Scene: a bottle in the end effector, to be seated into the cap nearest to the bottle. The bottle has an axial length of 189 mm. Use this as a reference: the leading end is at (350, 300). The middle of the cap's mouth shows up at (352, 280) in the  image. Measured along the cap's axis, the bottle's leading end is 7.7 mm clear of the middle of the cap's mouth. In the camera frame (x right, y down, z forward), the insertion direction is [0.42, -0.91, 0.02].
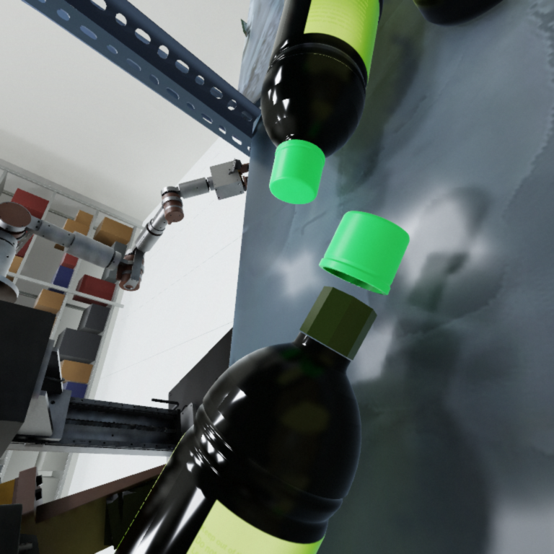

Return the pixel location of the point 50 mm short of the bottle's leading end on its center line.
(292, 406)
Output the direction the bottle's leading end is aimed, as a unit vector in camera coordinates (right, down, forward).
[0.50, -0.86, 0.11]
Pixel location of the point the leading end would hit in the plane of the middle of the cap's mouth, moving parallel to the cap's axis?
(357, 283)
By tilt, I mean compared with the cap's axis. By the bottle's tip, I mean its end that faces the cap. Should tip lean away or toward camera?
toward
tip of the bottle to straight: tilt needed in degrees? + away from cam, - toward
-6°
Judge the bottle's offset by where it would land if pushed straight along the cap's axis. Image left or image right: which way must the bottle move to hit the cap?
Image left
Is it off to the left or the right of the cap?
right
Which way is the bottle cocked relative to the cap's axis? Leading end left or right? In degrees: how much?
Right, 4°
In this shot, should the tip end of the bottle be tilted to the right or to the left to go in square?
It should be tilted to the left.
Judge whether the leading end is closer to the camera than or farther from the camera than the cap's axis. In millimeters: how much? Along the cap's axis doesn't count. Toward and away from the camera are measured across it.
Unclear from this view: somewhere between 4 mm closer and 14 mm farther. A closer look or another angle would help.
